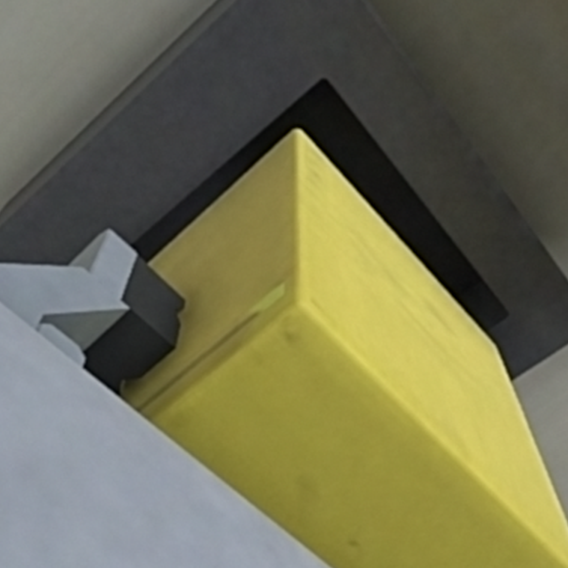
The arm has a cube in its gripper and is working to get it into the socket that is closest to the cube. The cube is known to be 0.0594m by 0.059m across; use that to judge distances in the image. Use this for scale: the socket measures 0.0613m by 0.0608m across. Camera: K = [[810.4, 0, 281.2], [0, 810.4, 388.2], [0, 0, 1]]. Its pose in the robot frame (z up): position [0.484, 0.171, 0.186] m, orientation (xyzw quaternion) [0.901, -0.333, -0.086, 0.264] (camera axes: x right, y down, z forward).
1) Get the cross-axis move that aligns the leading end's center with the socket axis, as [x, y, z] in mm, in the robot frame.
[5.6, 2.1, 0.0]

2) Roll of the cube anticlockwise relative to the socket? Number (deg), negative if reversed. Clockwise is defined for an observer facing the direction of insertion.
2.5

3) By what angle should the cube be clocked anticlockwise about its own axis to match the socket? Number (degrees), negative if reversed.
-2.5

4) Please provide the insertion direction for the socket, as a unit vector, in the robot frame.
[0.00, 0.00, -1.00]

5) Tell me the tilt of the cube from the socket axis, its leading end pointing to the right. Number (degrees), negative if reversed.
1.9

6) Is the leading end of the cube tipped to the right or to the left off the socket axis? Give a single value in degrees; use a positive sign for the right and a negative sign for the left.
1.9

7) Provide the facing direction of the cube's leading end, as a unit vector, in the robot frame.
[0.04, 0.00, -1.00]

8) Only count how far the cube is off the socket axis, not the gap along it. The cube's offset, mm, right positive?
-3.3 mm

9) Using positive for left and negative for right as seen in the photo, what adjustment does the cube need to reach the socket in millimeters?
-3.3 mm

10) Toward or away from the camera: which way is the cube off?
Away from the camera

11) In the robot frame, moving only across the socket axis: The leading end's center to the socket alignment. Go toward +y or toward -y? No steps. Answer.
+y

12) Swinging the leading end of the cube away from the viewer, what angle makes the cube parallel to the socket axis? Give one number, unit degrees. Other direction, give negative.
1.5
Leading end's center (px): [285, 338]
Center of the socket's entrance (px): [299, 301]
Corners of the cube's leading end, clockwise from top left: [73, 330], [297, 124], [497, 346], [277, 498]
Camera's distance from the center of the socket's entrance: 16.3 cm
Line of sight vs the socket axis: 26.2°
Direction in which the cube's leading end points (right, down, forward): [0.01, -0.56, 0.83]
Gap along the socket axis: 5.7 mm
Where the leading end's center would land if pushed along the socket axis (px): [285, 324]
